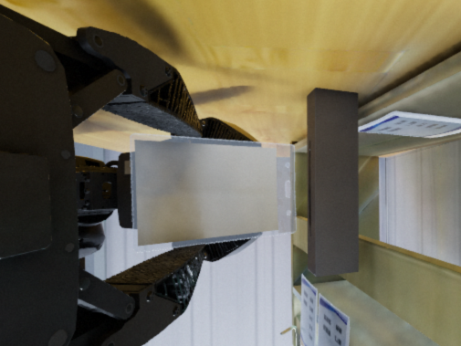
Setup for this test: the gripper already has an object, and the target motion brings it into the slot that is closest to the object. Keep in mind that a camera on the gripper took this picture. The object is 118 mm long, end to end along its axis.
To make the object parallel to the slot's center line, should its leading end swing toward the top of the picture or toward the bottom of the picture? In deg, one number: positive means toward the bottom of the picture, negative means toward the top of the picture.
1

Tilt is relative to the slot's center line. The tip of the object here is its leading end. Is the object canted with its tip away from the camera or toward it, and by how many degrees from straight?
Tip away from the camera, 12°

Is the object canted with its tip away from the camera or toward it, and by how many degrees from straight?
Tip away from the camera, 12°

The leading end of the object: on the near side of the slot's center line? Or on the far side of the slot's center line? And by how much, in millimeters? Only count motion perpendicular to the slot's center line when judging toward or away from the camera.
Unclear from this view: probably between 30.0 mm to the near side and 19.0 mm to the near side. A closer look or another angle would help.

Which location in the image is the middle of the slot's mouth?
(309, 188)

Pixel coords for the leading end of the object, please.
(295, 188)

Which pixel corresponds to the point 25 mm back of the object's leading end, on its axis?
(268, 189)

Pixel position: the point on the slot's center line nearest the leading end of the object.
(288, 188)

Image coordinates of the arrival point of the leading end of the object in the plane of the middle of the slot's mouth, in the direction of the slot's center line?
(318, 188)
